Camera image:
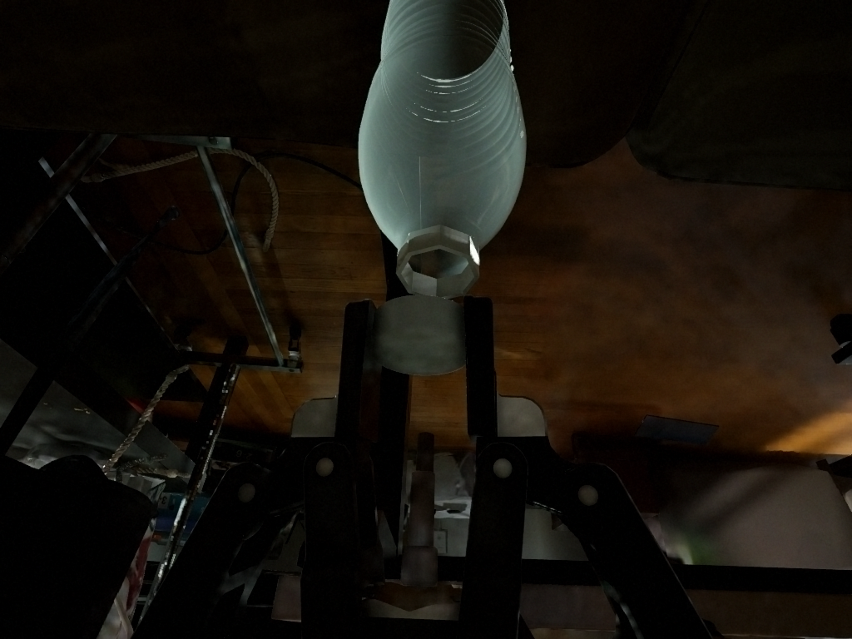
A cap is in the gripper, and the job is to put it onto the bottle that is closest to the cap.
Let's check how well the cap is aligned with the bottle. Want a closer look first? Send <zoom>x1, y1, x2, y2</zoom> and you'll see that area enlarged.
<zoom>310, 190, 500, 380</zoom>
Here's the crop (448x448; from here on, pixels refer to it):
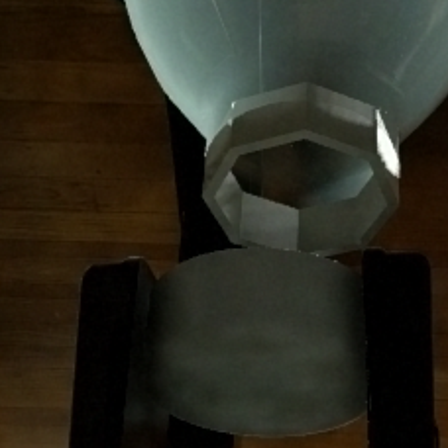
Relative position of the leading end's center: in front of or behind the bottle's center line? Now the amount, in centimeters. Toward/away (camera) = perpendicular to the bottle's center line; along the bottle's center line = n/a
behind, 0.87 cm
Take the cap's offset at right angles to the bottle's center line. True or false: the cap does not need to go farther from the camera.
True
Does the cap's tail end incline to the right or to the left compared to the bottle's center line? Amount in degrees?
0 deg
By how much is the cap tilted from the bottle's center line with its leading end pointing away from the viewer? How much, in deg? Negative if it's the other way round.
-7
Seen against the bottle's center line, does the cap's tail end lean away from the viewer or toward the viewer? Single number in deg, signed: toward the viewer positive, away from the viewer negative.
-7
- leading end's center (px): (266, 308)
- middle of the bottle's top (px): (300, 201)
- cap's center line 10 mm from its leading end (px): (262, 380)
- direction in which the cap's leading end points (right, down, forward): [0.04, -0.87, 0.49]
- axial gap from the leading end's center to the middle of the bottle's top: 1.06 cm
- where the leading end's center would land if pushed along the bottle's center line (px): (269, 244)
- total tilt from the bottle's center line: 7 deg
